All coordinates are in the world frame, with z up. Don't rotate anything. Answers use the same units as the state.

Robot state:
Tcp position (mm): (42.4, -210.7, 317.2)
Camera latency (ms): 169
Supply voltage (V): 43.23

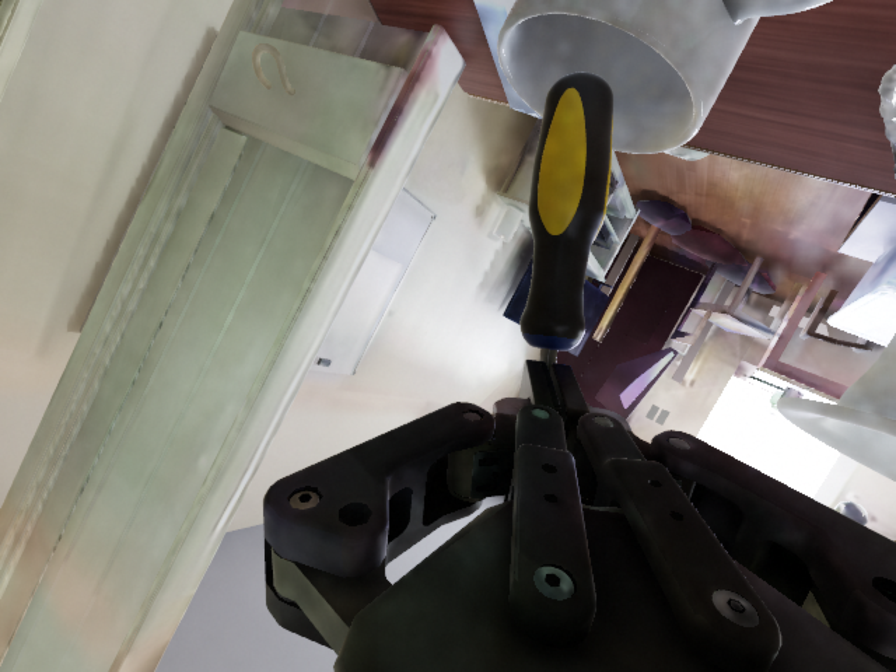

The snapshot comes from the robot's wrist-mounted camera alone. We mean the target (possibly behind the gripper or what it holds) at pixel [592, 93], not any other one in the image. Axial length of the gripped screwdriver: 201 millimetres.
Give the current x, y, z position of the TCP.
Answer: (42.4, -210.7, 317.2)

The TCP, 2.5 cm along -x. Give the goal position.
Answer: (17.4, -210.7, 317.2)
